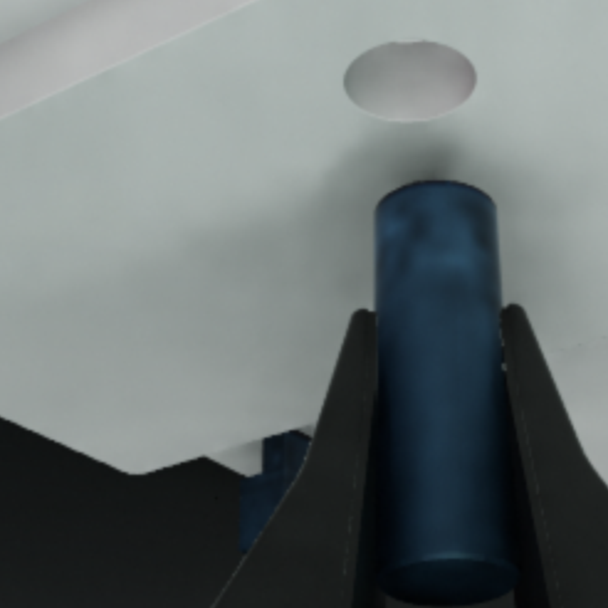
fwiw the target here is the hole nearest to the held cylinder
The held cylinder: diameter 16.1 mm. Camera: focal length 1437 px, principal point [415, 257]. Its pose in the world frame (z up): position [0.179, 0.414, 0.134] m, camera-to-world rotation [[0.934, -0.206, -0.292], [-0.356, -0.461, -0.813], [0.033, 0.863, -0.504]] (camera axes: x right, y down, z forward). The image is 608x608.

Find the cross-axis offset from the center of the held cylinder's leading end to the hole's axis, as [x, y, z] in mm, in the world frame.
[0.0, 7.7, 0.0]

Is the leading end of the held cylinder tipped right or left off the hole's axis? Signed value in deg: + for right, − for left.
1

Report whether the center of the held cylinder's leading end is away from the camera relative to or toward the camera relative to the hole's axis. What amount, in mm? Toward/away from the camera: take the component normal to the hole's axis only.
Away, 7.3 mm

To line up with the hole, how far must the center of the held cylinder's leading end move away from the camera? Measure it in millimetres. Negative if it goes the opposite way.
-7.3

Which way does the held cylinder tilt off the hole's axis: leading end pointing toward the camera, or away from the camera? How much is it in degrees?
Away, 3°

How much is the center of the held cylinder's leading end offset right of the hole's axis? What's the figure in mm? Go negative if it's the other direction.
2.5

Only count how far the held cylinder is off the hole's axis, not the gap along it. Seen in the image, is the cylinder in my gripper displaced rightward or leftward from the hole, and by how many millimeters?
Rightward, 2.5 mm

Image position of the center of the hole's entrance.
[410, 82]

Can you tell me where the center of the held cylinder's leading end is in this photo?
[435, 213]

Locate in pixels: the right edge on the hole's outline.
[476, 80]

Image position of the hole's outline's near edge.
[408, 41]

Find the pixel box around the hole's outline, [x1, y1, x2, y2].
[344, 41, 475, 121]

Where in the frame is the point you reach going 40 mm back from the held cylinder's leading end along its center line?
[445, 502]

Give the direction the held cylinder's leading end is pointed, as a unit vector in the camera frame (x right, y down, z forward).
[-0.02, -0.84, 0.54]

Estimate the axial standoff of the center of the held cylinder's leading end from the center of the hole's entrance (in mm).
15.6 mm

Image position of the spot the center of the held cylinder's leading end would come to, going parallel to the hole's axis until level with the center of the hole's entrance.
[430, 114]

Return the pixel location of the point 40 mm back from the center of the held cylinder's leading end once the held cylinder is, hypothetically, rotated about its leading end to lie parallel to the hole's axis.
[449, 508]

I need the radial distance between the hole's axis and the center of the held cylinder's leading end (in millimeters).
7.7 mm
